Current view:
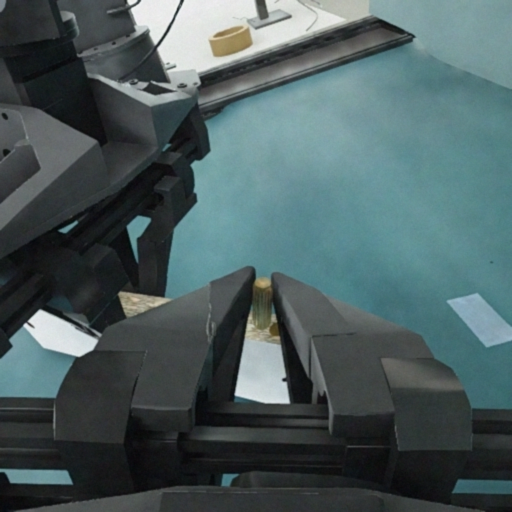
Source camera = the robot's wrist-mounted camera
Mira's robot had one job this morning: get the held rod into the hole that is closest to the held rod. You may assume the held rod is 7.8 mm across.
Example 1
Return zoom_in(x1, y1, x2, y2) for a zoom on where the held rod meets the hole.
zoom_in(210, 270, 310, 370)
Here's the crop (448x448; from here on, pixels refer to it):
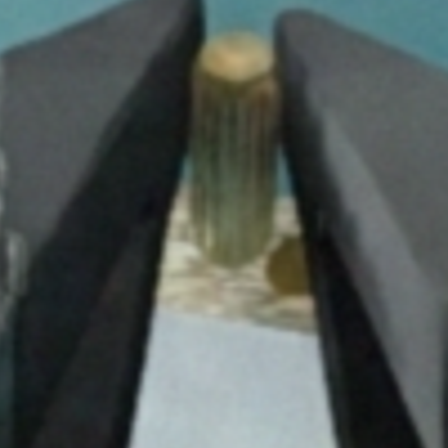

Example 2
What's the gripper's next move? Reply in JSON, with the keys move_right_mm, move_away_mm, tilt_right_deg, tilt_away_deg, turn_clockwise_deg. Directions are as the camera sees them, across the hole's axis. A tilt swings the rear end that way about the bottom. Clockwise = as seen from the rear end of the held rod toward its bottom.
{"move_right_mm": 6.0, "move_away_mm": 0.5, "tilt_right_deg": -15, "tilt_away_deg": 6, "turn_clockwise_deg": 0}

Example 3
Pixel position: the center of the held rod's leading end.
(230, 246)

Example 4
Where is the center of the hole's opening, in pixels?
(305, 264)

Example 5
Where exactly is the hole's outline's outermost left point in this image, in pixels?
(265, 279)

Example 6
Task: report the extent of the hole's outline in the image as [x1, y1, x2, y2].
[264, 232, 347, 298]

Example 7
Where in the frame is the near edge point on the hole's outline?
(317, 295)

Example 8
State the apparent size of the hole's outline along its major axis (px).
86 px

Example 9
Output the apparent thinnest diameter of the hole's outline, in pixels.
63 px

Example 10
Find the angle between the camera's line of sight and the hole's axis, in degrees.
43 degrees

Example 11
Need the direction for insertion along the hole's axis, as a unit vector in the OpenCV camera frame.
[0.26, 0.75, 0.60]

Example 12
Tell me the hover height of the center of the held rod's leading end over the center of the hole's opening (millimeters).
6.3 mm

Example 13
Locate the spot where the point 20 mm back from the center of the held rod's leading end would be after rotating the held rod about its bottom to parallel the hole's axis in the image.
(172, 94)

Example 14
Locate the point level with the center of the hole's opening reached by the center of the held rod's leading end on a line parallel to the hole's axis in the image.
(247, 290)
